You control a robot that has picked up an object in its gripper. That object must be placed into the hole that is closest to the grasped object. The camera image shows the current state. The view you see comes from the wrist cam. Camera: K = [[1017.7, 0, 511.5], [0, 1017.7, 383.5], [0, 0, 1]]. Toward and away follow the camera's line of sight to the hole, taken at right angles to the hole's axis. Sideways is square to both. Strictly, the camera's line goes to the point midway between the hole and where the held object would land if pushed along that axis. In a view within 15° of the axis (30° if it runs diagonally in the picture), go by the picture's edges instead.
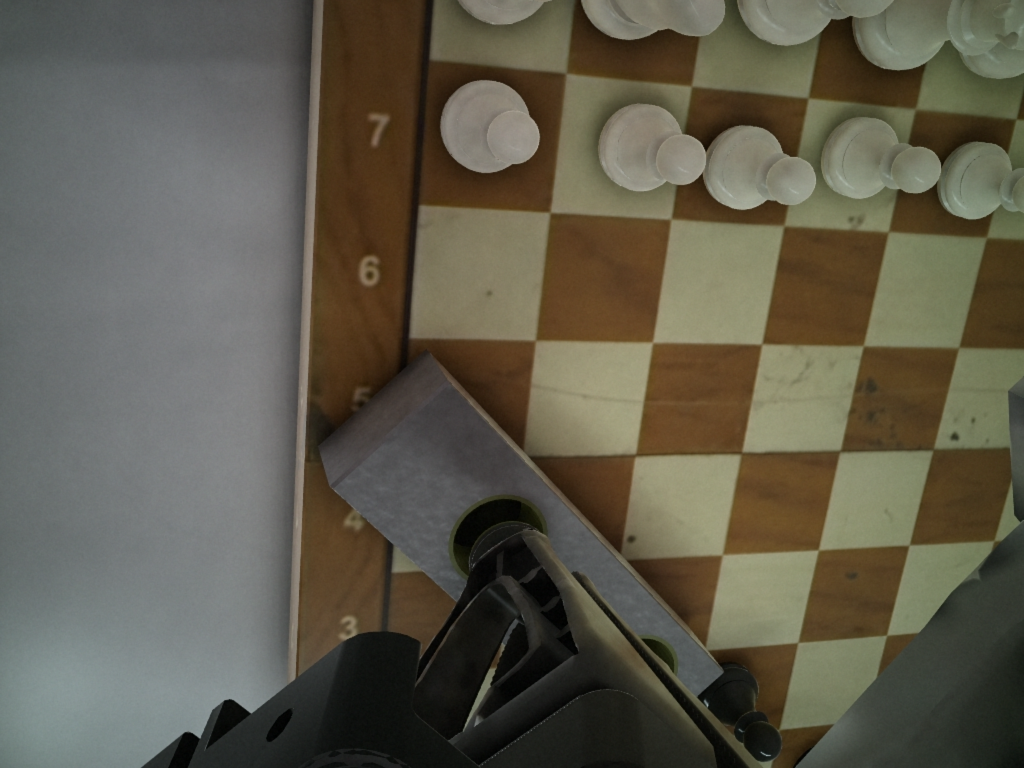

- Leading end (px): (509, 560)
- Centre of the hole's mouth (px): (498, 541)
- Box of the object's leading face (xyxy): [468, 520, 550, 600]
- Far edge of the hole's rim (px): (518, 575)
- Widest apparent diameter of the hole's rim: 94 px
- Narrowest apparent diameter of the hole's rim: 79 px
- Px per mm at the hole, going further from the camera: 4.5
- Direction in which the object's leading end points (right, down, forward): [-0.20, -0.18, 0.96]
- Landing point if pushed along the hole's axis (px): (505, 553)
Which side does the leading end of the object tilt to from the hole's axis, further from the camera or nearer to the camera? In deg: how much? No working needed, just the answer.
Further, 10.5°
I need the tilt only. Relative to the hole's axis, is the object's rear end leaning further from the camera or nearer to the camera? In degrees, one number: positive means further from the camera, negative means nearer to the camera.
-10.5
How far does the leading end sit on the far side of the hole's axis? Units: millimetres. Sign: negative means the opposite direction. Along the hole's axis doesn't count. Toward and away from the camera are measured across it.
3
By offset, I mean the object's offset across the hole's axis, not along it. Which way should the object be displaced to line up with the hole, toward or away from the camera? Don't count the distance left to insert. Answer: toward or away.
toward
